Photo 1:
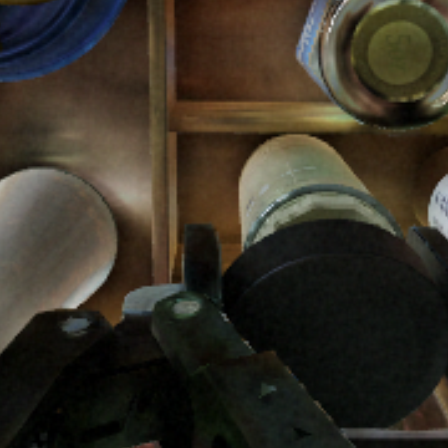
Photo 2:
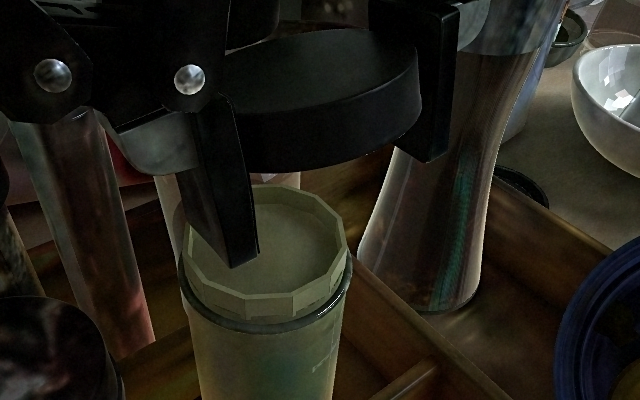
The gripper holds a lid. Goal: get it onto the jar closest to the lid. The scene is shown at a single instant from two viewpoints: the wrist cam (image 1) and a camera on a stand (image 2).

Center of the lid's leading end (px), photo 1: (321, 316)
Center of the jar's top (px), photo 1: (329, 278)
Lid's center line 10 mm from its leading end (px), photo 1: (331, 349)
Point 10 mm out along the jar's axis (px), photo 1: (335, 293)
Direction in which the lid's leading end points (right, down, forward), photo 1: [-0.06, -0.37, 0.93]
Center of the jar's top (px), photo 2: (265, 235)
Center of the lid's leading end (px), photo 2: (308, 116)
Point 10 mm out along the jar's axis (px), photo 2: (265, 207)
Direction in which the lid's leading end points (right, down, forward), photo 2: [0.16, 0.84, 0.52]
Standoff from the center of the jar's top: 37.9 mm
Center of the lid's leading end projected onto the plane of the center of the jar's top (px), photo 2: (302, 237)
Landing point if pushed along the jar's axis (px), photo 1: (302, 256)
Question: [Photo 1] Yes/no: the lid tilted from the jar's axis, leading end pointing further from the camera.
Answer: No
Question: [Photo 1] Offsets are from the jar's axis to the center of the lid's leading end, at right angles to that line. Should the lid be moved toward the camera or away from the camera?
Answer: away from the camera
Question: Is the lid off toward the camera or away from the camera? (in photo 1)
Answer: toward the camera
